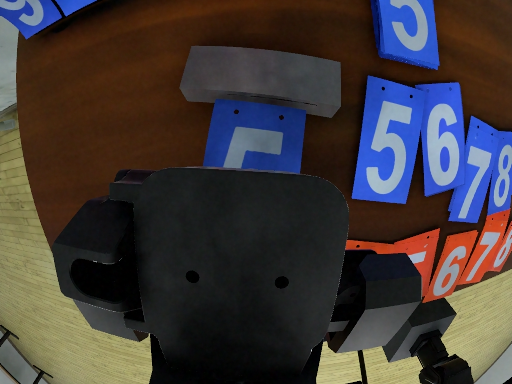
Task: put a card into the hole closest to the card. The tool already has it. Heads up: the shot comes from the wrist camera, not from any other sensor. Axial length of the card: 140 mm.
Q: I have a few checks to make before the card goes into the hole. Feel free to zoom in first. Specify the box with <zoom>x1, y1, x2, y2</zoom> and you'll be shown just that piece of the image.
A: <zoom>160, 10, 350, 200</zoom>
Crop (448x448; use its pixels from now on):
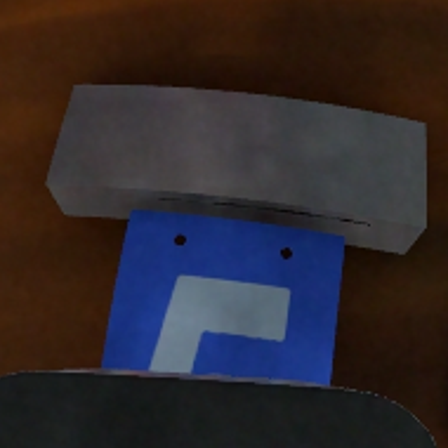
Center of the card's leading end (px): [237, 217]
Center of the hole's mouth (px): [261, 208]
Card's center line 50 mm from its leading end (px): [221, 350]
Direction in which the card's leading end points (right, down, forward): [0.11, -0.99, 0.09]

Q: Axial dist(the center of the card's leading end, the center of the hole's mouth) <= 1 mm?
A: No
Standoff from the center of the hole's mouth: 4.0 mm
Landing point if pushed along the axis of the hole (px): [238, 208]

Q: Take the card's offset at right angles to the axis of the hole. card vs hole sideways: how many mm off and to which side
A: 8.2 mm, left

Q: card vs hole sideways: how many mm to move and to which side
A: 8.2 mm, right

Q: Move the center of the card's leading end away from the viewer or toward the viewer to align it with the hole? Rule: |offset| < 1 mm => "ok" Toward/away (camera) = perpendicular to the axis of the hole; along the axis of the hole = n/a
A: Toward

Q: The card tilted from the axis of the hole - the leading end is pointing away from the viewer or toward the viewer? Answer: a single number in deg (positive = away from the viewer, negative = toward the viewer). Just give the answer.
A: +0.8

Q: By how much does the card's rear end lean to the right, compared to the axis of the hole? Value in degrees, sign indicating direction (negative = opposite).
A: +0.6
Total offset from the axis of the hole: 8.5 mm
